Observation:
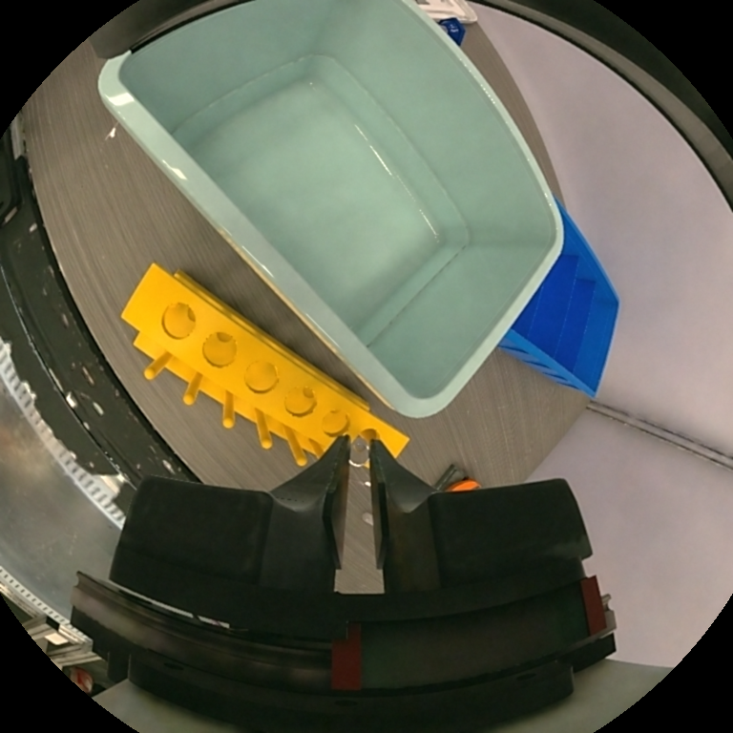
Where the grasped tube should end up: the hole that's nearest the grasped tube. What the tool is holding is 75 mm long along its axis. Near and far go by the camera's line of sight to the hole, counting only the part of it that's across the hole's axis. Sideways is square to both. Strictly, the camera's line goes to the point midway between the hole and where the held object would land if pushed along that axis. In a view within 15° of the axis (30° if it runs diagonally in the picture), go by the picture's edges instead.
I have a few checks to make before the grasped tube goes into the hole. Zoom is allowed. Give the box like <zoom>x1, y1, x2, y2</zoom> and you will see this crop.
<zoom>310, 400, 410, 500</zoom>
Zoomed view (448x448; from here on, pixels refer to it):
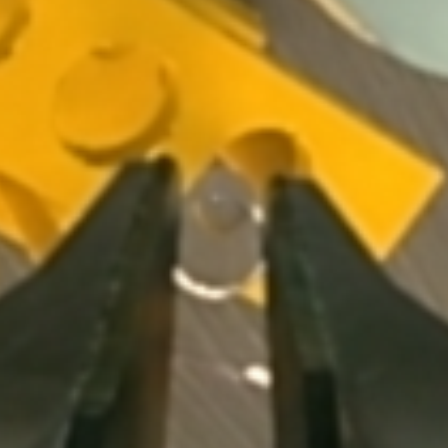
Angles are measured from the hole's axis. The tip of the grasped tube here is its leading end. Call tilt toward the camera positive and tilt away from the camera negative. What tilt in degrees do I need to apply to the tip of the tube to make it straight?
+35°
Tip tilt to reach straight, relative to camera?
35° toward the camera.
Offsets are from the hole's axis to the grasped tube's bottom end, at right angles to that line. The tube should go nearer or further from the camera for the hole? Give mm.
Further, 8.2 mm.
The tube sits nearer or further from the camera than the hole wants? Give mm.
Nearer, 8.2 mm.
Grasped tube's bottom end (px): [222, 200]
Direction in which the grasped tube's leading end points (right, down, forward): [-0.02, 0.20, 0.98]
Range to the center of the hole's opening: 23.2 cm
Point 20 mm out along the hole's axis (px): [310, 239]
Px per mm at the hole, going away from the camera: 4.6
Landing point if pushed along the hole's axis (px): [205, 181]
